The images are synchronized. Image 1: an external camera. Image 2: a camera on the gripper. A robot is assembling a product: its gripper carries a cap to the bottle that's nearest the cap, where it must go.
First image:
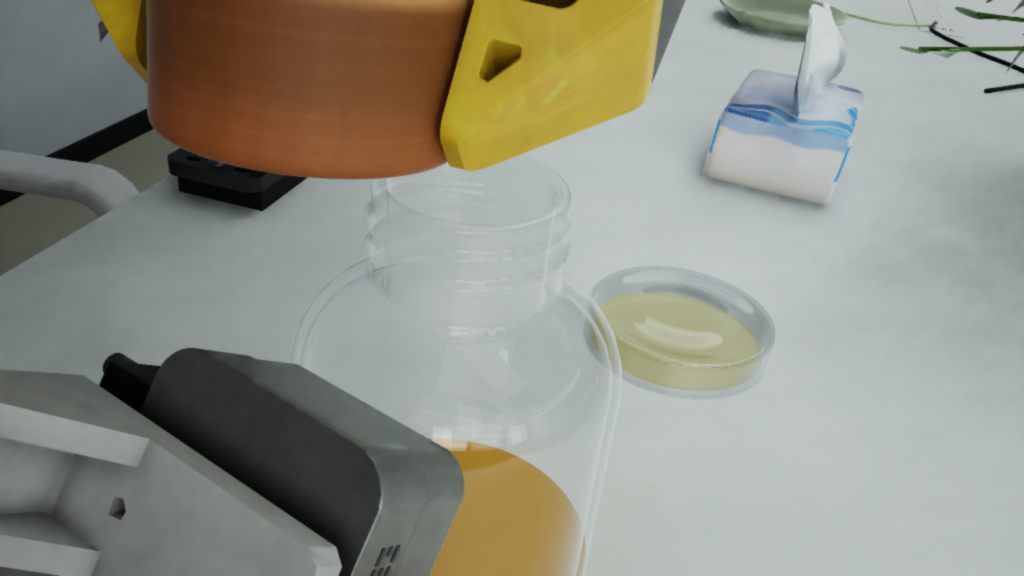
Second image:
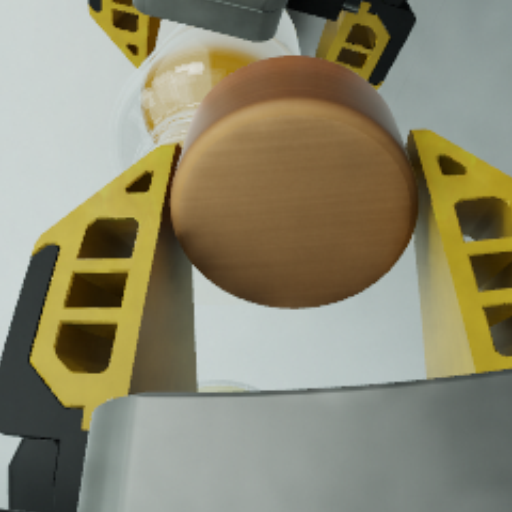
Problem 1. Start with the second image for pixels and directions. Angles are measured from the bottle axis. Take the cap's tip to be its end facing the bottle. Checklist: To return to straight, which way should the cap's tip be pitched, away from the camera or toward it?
The tip should be pitched 7.8° away from the camera.
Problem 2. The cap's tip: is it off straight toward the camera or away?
Toward, by 7.8°.
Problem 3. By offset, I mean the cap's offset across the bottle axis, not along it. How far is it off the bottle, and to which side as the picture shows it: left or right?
21.9 mm to the right
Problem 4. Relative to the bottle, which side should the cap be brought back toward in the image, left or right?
Left
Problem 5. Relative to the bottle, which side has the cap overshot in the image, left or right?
Right
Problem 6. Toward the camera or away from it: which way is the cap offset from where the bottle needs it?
Toward
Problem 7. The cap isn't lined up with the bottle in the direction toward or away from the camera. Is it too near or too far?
Too near
